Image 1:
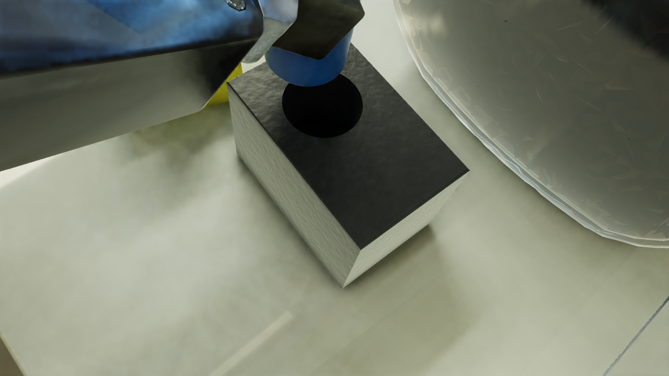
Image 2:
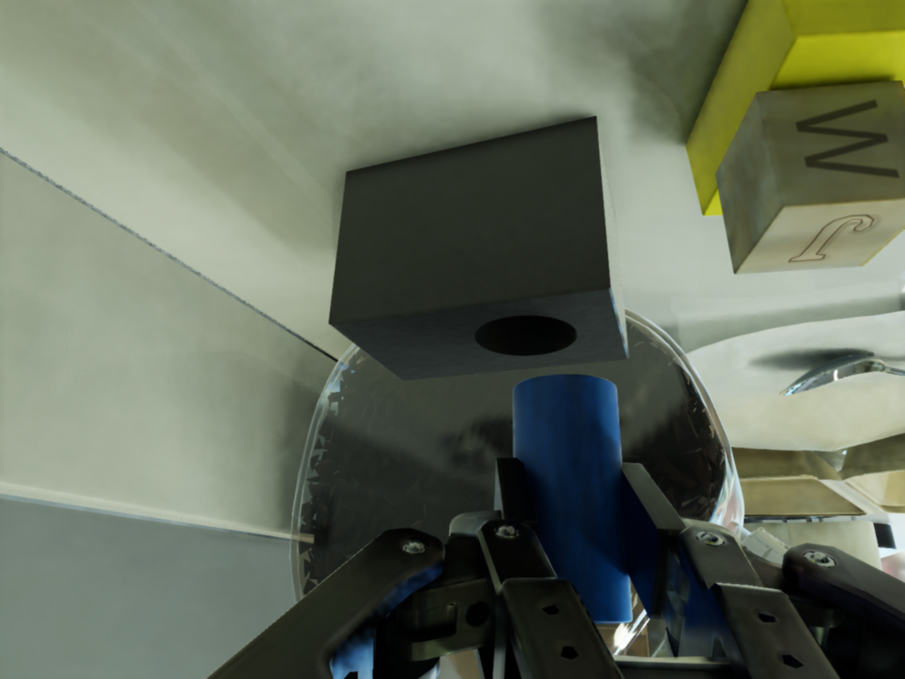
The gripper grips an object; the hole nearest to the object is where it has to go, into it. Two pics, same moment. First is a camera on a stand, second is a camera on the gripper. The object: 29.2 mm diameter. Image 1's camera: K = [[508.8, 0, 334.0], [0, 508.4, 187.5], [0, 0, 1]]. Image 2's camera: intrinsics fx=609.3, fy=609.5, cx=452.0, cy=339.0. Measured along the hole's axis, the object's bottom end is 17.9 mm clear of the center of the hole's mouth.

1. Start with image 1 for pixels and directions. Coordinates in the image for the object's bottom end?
(305, 53)
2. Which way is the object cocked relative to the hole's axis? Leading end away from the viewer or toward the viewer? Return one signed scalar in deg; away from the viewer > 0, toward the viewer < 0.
-0.6
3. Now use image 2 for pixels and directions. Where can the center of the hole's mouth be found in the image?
(525, 337)
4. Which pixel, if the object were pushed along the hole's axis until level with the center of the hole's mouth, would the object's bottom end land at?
(561, 331)
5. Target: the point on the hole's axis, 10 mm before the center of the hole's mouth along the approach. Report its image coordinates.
(526, 368)
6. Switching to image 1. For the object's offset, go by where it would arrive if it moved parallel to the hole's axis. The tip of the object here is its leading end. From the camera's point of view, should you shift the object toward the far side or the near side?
The near side
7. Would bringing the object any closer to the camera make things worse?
No
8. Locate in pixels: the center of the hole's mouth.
(322, 102)
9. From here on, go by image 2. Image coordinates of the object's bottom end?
(564, 388)
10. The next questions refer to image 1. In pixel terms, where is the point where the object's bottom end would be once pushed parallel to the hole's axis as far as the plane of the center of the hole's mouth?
(302, 83)
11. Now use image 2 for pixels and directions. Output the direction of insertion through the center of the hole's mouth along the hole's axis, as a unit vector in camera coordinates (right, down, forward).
[0.03, -0.92, 0.39]
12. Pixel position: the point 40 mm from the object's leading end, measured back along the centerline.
(569, 536)
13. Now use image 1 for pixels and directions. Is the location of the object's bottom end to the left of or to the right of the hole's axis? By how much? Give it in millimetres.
Left, 8 mm
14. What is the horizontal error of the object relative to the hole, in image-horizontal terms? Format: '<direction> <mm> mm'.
left 8 mm
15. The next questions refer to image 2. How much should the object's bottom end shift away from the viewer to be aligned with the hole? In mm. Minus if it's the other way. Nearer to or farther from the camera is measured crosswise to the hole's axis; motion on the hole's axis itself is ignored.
3
